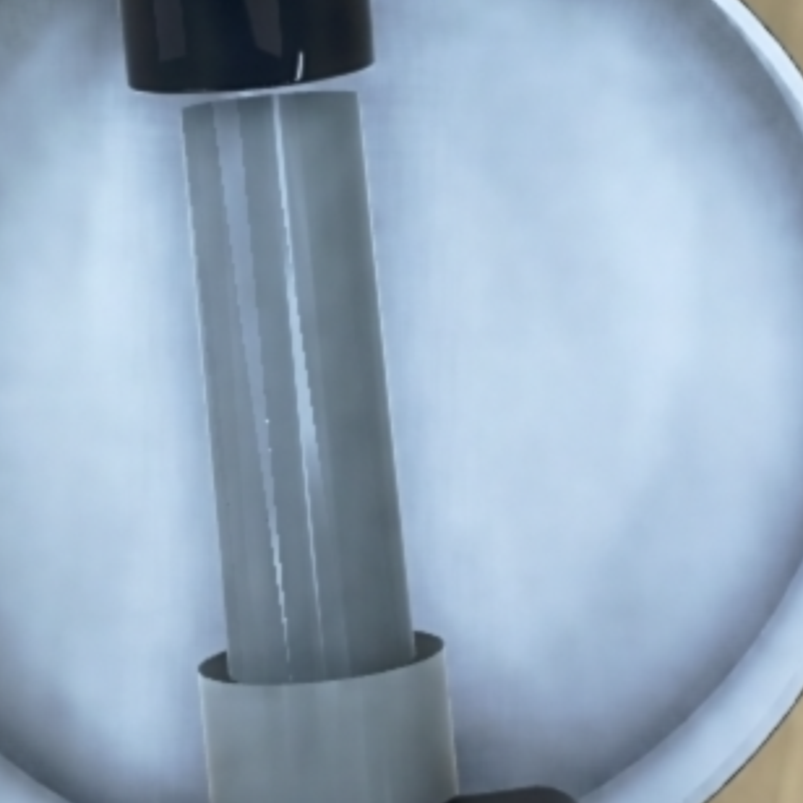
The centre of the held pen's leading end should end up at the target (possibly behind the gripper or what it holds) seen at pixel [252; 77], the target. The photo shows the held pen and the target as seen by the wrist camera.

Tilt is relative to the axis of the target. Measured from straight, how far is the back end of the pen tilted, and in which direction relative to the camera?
11°, toward the camera

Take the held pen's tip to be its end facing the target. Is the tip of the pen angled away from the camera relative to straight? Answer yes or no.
yes

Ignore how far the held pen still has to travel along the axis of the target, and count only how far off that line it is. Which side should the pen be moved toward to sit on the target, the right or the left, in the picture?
left

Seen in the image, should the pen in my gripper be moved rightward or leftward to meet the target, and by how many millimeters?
Leftward, 0.7 mm
